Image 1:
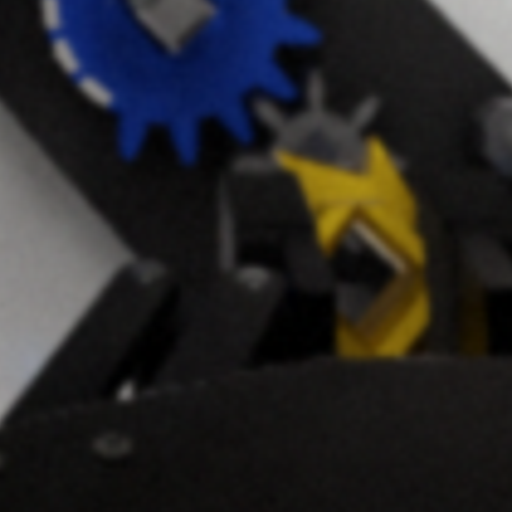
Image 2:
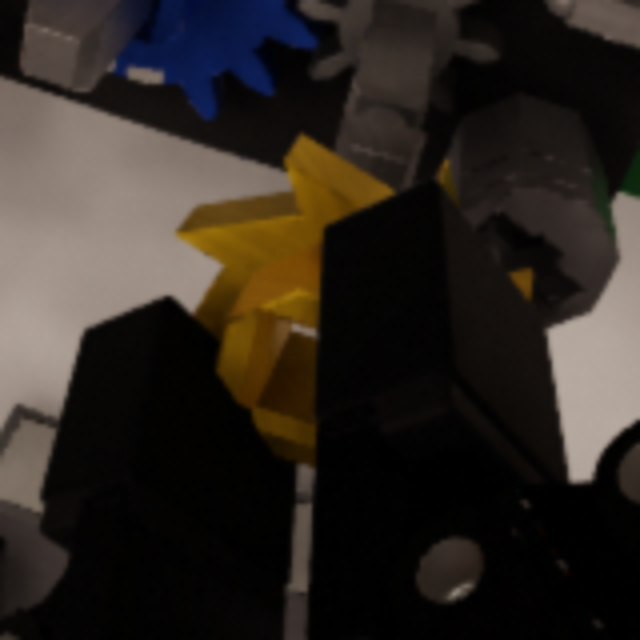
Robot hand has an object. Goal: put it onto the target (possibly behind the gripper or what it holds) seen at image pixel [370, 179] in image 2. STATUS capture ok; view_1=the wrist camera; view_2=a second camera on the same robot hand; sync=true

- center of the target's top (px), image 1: (357, 211)
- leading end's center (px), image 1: (345, 271)
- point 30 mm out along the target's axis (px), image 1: (401, 265)
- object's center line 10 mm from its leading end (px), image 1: (359, 277)
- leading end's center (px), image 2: (353, 298)
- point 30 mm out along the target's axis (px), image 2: (324, 406)
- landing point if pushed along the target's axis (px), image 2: (366, 230)
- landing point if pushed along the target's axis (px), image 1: (333, 252)

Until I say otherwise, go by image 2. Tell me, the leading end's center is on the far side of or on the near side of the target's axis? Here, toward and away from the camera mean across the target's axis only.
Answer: far side

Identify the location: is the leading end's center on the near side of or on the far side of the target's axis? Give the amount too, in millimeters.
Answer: far side, 6 mm

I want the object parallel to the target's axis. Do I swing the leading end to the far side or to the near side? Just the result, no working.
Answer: near side

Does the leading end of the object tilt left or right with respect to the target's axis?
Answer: right

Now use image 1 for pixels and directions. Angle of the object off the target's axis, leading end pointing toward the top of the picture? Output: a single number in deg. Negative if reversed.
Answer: -9

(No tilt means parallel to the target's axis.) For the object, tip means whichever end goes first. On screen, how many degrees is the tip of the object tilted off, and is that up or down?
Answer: 9°, down
